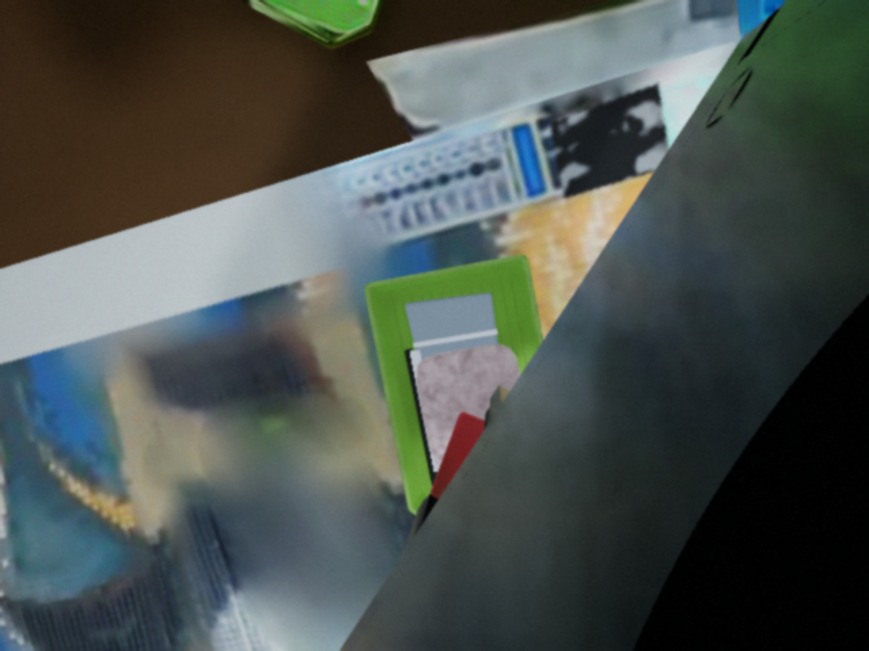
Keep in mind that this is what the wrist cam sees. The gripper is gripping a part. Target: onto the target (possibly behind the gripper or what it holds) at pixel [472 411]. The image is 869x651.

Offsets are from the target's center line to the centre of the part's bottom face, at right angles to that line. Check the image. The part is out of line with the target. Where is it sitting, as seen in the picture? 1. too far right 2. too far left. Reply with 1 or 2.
1
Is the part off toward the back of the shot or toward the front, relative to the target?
Toward the back
